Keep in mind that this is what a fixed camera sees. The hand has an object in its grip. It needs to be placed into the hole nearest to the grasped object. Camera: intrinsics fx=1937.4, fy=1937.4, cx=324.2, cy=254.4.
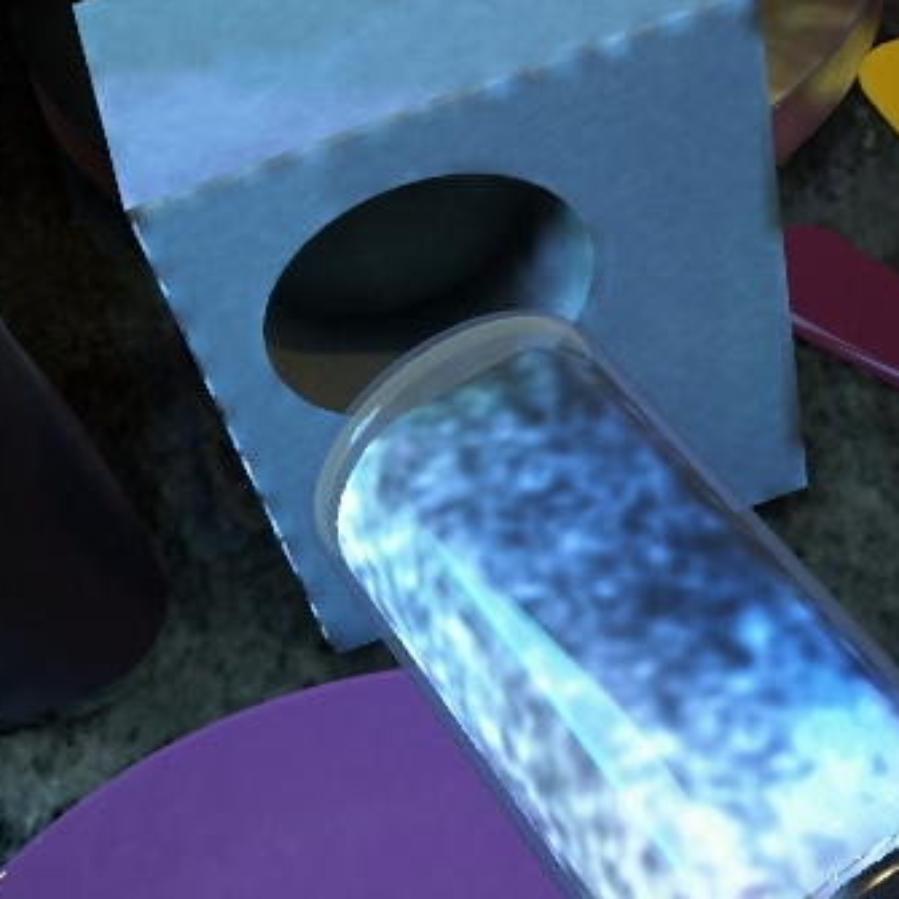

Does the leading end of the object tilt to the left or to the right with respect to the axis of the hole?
Left
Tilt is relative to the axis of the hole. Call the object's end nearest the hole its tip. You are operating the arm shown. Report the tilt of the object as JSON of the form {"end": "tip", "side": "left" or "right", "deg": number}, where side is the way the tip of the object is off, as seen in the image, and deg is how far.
{"end": "tip", "side": "left", "deg": 15}
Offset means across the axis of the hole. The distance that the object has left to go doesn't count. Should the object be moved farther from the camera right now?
Yes
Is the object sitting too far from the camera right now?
No
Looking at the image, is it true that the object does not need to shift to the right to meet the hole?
No
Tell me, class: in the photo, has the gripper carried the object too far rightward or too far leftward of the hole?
It has carried it too far leftward.
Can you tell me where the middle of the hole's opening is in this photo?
(430, 303)
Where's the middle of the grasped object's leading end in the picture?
(448, 433)
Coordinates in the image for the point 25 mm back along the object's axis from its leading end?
(561, 573)
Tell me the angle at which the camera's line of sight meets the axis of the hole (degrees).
49
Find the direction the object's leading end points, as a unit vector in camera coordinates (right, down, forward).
[-0.49, -0.59, 0.64]
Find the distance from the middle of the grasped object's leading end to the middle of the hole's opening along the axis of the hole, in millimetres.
32.1
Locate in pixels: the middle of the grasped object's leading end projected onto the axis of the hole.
(499, 476)
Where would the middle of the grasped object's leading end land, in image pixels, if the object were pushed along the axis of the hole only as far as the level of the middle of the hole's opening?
(381, 258)
